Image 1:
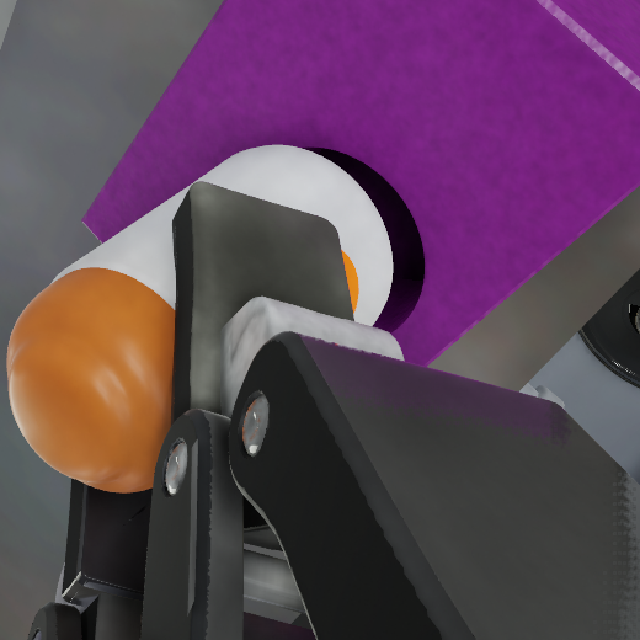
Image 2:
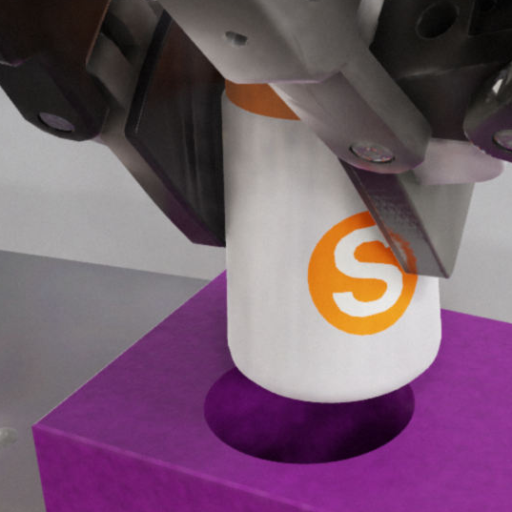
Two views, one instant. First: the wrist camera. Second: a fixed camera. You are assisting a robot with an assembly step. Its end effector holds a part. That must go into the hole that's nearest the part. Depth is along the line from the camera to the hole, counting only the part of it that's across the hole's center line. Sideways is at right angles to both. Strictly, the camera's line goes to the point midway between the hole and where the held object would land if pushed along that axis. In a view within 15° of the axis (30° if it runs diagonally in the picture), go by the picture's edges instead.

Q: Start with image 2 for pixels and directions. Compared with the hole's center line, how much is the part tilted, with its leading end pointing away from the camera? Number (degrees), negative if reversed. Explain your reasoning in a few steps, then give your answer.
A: Leading end at (334, 352)
30 mm back along its center line: (328, 185)
If it were straight, that would be at (330, 184)
The difference has a component of 0.8 px nearer to the camera
At about 2.58 px/mm, that's 0.8 / 2.58 = 0.3 mm
Its rear end leans asin(0.3 / 30) = 1° that way, so its leading end points further from the camera
Answer: 1
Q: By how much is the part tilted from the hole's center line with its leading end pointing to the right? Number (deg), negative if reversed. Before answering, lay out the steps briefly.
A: Leading end at (334, 352)
30 mm back along its center line: (328, 185)
If it were straight, that would be at (330, 184)
The difference has a component of 1.7 px to the left
At about 6.53 px/mm, that's 1.7 / 6.53 = 0.3 mm
Its rear end leans asin(0.3 / 30) = 1° that way, so its leading end points to the right
Answer: 1
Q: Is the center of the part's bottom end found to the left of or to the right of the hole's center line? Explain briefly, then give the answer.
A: Leading end at (334, 352), hole at (308, 401)
Gap along the axis ≈ 9.3 mm
Pushed straight in, it lands at (336, 399)
Its miss has a component of 27.4 px to the right
Scale that way ≈ 5.93 px/mm
Offset = 27.4 / 5.93 = 4.6 mm
Answer: right
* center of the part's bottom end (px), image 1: (298, 242)
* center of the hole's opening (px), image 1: (324, 248)
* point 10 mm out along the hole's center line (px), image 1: (294, 269)
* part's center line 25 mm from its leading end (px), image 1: (212, 305)
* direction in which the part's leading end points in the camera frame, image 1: [0.61, -0.34, 0.71]
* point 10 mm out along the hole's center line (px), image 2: (306, 350)
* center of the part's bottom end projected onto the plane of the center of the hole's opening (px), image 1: (326, 223)
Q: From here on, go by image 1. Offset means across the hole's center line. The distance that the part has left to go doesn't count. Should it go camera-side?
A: No.
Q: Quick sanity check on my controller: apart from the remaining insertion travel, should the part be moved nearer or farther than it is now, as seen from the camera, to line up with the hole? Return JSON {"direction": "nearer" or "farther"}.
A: {"direction": "farther"}
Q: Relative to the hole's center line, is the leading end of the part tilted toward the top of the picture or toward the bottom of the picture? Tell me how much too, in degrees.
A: up, 1°
